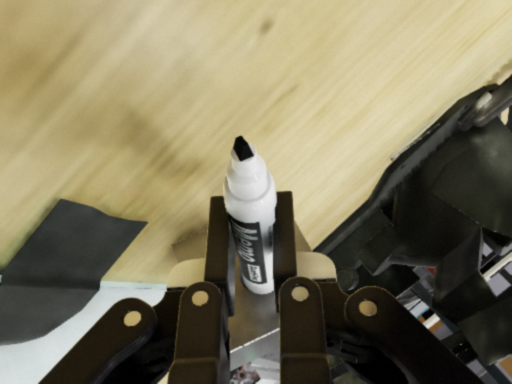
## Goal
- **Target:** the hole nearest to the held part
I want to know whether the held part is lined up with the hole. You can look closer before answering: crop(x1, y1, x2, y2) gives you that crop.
crop(230, 220, 360, 350)
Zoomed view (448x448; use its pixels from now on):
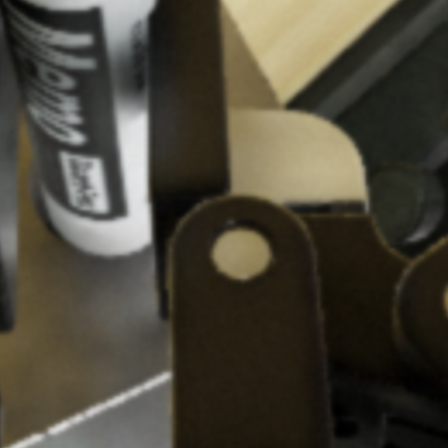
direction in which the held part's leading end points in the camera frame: [0.06, 0.46, 0.88]
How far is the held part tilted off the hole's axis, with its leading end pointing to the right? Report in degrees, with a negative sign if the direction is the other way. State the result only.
1
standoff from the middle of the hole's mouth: 2 mm
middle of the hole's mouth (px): (108, 176)
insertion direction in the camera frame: [0.05, 0.52, 0.85]
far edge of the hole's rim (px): (101, 102)
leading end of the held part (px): (110, 192)
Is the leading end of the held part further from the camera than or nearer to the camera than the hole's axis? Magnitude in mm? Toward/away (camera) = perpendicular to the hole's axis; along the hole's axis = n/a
nearer, 3 mm
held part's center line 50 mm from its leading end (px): (90, 55)
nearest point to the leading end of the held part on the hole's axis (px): (107, 170)
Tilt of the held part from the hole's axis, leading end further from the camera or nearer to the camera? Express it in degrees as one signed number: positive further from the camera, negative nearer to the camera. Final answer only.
4
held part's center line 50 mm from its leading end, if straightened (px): (95, 27)
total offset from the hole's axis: 3 mm
